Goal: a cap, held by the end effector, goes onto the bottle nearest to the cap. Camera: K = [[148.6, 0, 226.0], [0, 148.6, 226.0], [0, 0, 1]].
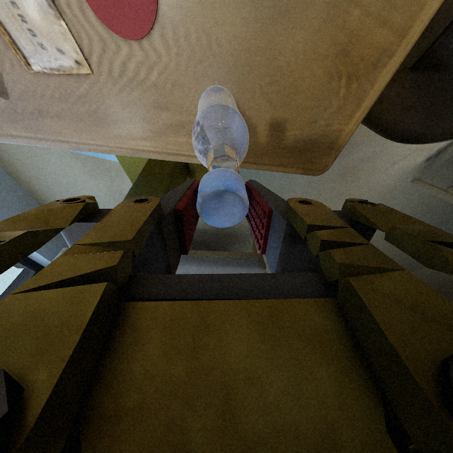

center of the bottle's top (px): [224, 170]
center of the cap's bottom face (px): [222, 190]
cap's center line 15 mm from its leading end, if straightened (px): [223, 204]
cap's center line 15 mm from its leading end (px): [222, 202]
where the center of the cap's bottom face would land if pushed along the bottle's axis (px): [220, 170]

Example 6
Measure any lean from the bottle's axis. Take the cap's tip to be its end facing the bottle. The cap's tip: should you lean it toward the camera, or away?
toward
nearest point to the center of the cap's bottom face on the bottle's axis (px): [225, 190]
